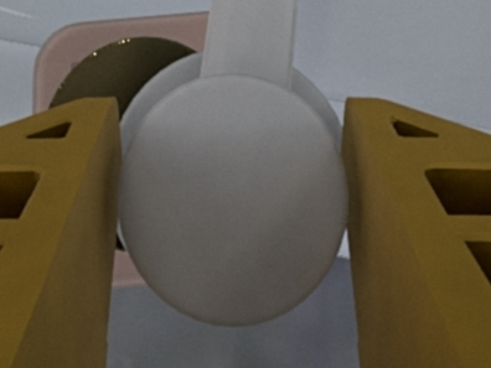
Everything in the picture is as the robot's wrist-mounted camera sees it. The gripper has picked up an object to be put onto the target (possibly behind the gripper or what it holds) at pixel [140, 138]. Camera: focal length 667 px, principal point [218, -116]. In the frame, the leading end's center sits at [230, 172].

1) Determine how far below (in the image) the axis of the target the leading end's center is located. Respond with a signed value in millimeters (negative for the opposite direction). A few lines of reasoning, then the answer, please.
Leading end at [230, 172], target at [140, 138]
Gap along the axis ≈ 18.5 mm
Pushed straight on, it lands at [229, 170]
Its miss has a component of 31.9 px down in the image
Scale that way ≈ 5.39 px/mm
Offset = 31.9 / 5.39 = 5.9 mm
Answer: 5.9
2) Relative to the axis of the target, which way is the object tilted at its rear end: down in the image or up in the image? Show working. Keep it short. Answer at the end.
Leading end at [230, 172]
30 mm back along its center line: [232, 187]
If it were straight, that would be at [231, 179]
The difference has a component of 7.5 px down in the image
At about 8.38 px/mm, that's 7.5 / 8.38 = 0.9 mm
Its rear end leans asin(0.9 / 30) = 2° that way, so its leading end points up in the image
Answer: Down
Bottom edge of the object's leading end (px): [231, 314]
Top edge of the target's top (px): [145, 34]
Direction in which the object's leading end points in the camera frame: [0.01, 0.34, 0.94]
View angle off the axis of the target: 7°
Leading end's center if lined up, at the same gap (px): [128, 136]
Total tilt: 2°
